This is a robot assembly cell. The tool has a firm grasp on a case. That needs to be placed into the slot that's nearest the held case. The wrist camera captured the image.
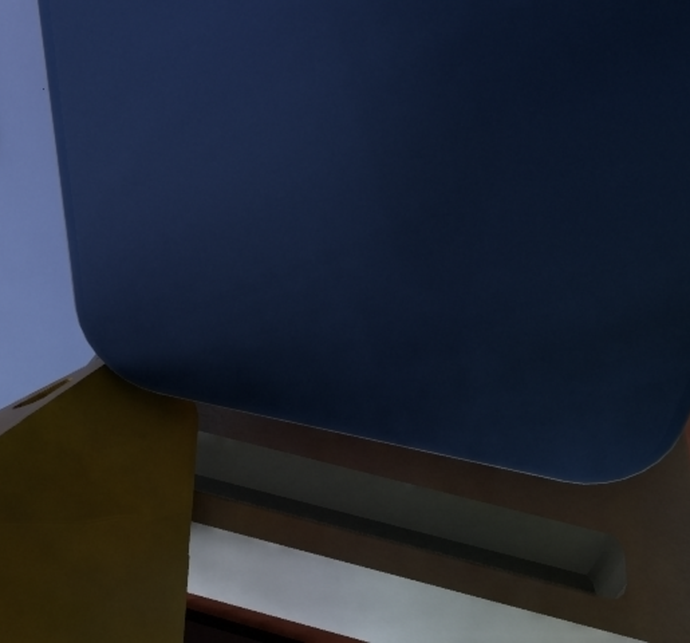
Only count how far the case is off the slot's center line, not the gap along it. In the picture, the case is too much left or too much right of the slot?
Too much left
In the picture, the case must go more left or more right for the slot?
More right
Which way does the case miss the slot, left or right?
left
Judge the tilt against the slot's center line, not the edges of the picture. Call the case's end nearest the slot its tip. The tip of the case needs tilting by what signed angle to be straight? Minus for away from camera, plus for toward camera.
-11.9°
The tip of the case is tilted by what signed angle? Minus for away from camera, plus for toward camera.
+11.9°
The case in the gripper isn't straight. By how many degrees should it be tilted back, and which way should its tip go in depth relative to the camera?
11.9°, tip away from the camera
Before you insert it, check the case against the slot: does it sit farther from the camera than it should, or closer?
Closer
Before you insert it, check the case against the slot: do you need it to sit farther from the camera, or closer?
Farther
